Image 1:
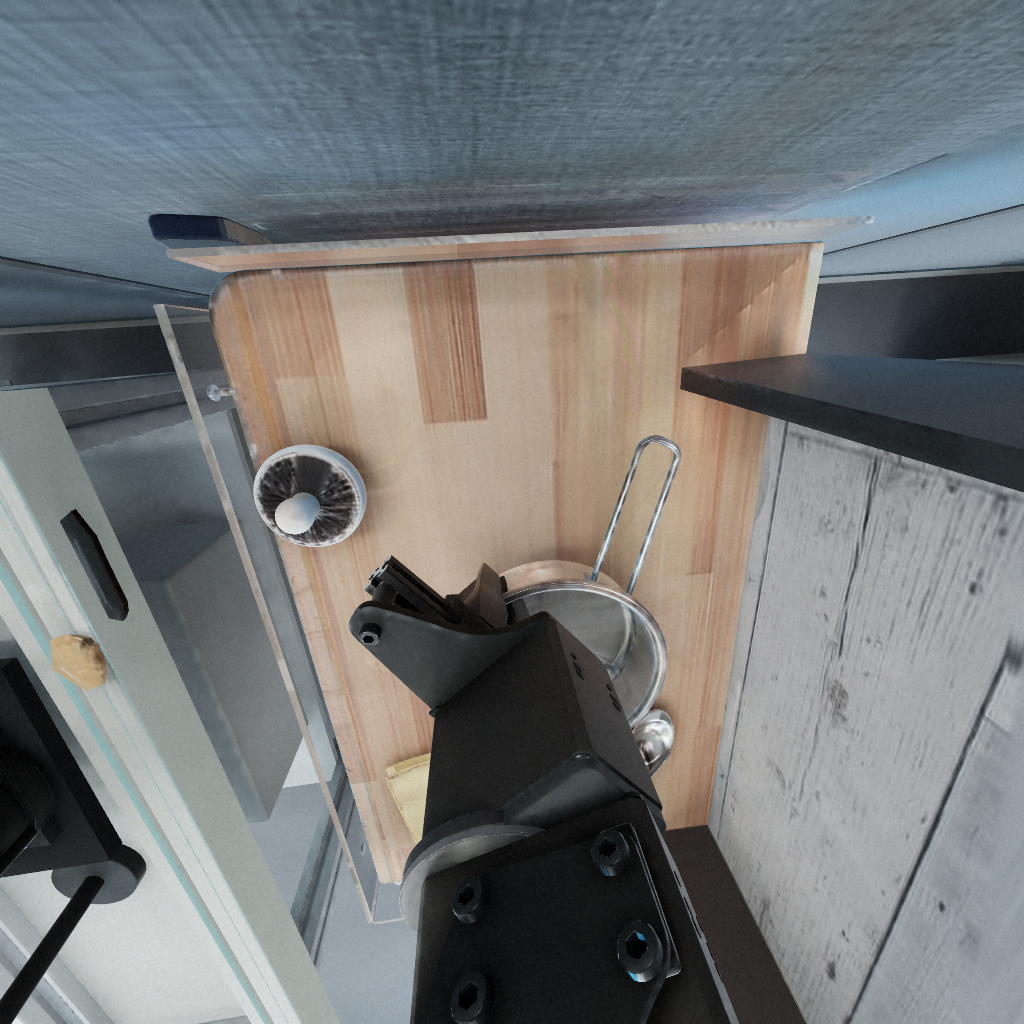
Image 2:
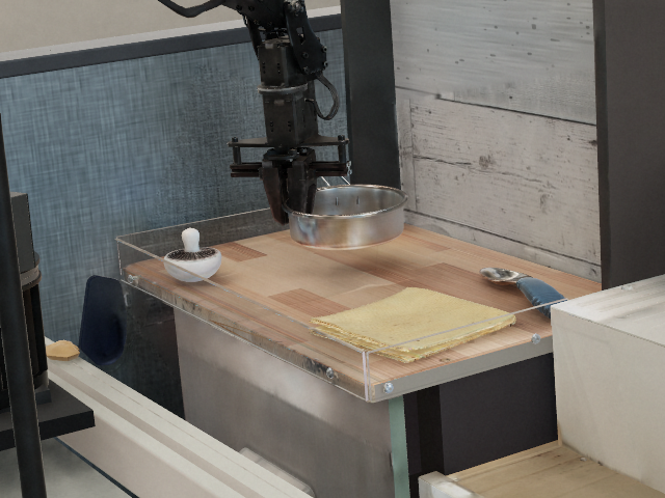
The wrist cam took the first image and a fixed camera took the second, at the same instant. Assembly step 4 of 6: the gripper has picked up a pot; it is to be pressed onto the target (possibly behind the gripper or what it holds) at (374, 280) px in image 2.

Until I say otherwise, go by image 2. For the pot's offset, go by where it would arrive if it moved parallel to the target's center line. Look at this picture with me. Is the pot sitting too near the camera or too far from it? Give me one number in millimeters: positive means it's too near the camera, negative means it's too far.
-22.2 mm

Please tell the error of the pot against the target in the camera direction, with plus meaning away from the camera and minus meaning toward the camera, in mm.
+22.2 mm

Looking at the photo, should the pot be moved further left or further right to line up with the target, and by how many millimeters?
Further right, 18.1 mm
